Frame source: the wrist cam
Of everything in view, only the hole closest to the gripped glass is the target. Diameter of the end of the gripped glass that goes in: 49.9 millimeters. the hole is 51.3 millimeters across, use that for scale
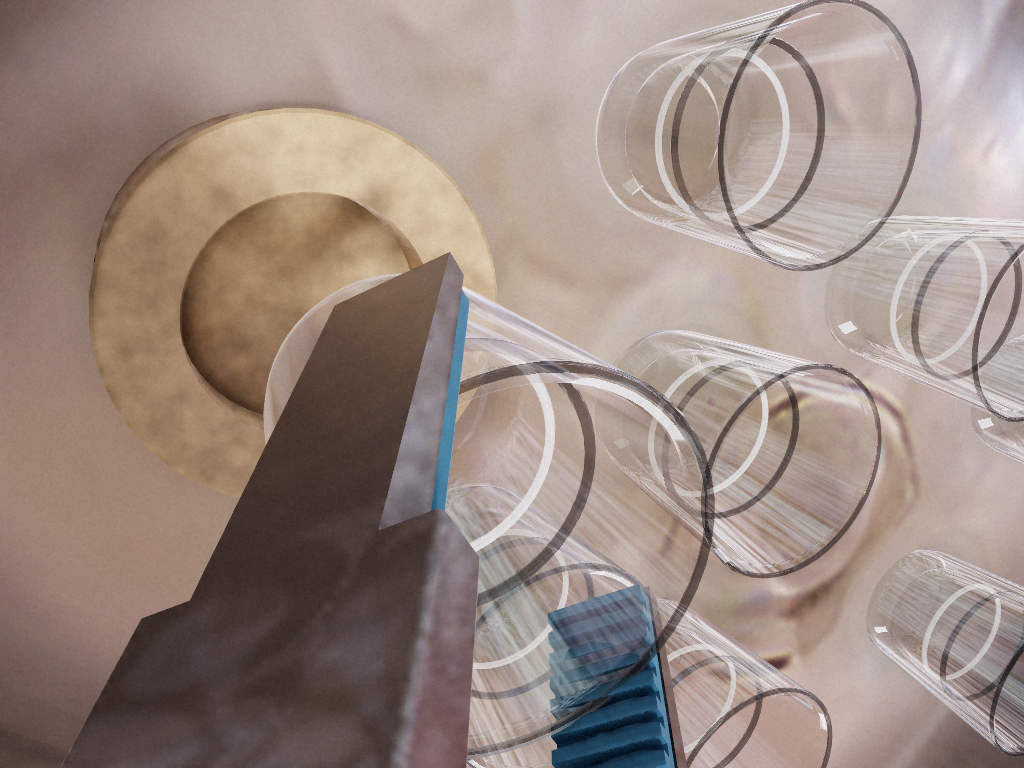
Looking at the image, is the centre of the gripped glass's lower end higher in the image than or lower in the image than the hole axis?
Lower
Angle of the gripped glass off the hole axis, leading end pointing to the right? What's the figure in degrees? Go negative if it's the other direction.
2
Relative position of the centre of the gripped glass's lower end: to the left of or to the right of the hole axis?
Right
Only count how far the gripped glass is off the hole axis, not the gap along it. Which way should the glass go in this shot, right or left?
It should go left.
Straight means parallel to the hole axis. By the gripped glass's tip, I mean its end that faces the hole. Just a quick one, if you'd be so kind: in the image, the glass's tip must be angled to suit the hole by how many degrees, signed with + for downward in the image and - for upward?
+5°
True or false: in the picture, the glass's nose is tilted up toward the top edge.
True
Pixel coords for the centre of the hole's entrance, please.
(314, 319)
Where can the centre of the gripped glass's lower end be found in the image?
(394, 393)
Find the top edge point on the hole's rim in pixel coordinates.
(304, 191)
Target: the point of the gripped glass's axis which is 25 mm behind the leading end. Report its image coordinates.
(435, 452)
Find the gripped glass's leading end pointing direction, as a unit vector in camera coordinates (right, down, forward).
[-0.39, -0.37, 0.85]
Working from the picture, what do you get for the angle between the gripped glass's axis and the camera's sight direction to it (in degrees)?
27
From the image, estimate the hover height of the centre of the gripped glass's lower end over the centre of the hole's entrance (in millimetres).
25
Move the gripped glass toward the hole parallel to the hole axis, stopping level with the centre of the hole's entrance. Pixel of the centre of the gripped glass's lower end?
(360, 359)
